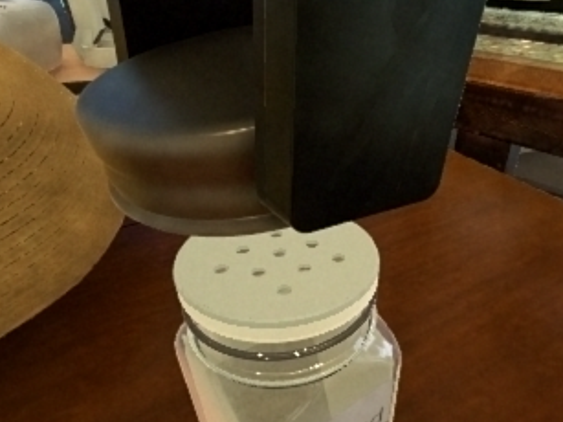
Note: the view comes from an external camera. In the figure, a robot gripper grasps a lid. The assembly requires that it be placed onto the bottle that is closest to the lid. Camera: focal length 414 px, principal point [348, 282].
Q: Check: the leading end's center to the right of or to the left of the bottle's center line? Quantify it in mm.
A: 1.0 mm left

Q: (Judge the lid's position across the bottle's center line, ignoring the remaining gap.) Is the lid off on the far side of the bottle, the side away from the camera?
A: No

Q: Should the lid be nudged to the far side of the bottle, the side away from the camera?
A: Yes

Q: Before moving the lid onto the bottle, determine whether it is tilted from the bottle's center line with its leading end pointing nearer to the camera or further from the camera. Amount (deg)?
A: 5° further

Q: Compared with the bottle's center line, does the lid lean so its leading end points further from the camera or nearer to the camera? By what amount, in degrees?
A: 5° further
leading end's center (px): [262, 147]
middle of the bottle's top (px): [279, 252]
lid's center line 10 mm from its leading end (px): [245, 78]
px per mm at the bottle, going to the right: 5.2

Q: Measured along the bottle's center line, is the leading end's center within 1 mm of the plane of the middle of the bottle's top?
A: no
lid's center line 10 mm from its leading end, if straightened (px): [255, 76]
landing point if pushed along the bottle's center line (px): [275, 267]
